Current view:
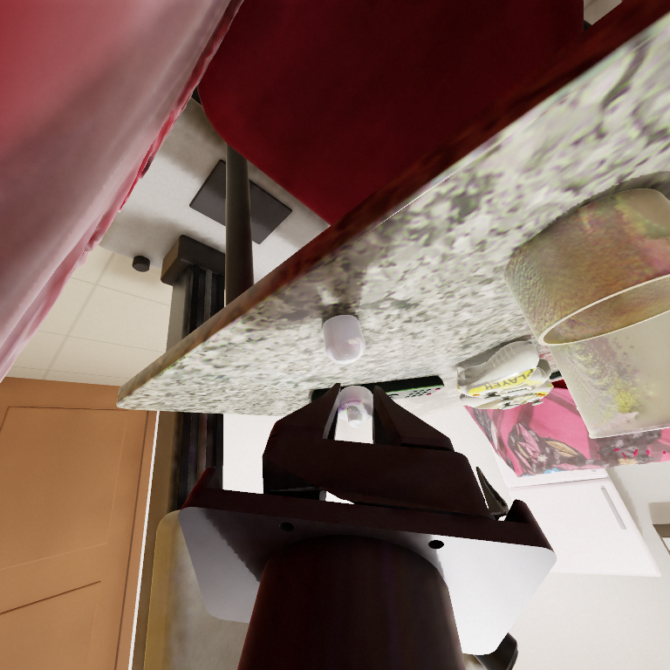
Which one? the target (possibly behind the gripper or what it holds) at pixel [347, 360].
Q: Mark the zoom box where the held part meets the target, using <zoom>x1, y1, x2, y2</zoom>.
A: <zoom>290, 320, 400, 430</zoom>
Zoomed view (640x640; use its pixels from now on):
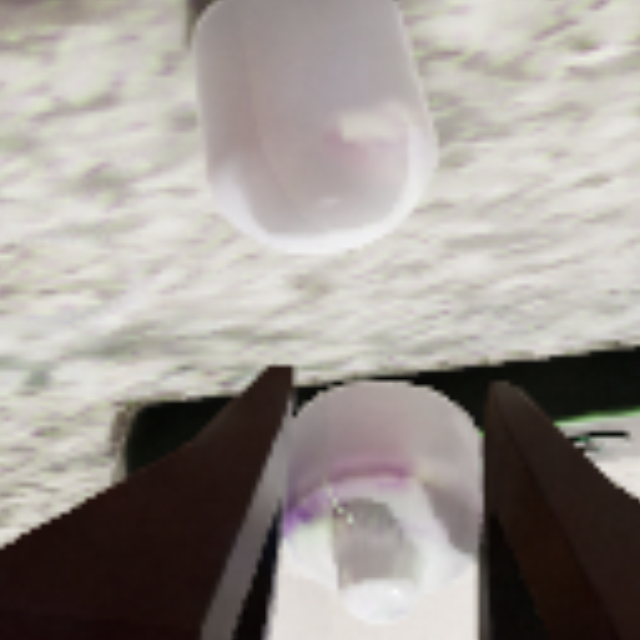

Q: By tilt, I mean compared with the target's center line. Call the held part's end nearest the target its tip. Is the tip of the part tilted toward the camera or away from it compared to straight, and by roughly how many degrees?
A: Away from the camera, 29°

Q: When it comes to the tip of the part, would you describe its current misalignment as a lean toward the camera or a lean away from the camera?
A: Away

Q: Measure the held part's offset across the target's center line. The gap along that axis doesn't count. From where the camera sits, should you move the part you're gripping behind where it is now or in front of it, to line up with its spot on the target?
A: Behind

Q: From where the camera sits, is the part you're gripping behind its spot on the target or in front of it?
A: In front

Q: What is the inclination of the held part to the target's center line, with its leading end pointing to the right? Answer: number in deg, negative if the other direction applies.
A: 10

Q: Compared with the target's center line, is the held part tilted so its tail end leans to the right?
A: No

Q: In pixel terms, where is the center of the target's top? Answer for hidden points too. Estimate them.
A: (336, 234)

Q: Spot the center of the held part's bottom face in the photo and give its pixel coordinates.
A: (383, 446)

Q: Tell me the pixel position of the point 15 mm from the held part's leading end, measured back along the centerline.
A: (380, 556)

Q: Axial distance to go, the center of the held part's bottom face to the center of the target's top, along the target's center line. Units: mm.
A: 28 mm

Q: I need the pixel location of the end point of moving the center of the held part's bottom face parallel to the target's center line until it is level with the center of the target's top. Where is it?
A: (337, 218)
